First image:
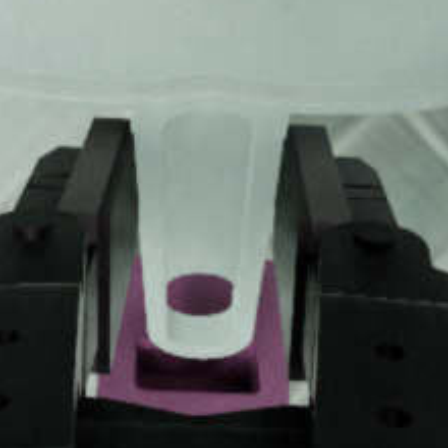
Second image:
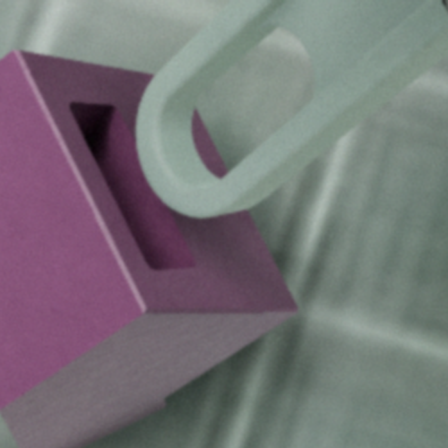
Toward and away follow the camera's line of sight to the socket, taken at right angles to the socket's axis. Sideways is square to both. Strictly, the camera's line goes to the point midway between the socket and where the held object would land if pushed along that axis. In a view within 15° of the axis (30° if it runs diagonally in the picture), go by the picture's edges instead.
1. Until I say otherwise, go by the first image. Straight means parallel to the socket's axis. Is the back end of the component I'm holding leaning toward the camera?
Yes.
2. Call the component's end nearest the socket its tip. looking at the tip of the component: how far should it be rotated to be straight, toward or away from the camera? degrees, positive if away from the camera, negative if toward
-12°
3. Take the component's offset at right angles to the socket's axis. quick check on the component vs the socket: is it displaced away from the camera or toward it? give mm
away from the camera, 3.8 mm
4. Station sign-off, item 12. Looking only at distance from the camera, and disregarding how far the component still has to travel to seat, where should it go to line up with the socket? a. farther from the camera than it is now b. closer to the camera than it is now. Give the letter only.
b
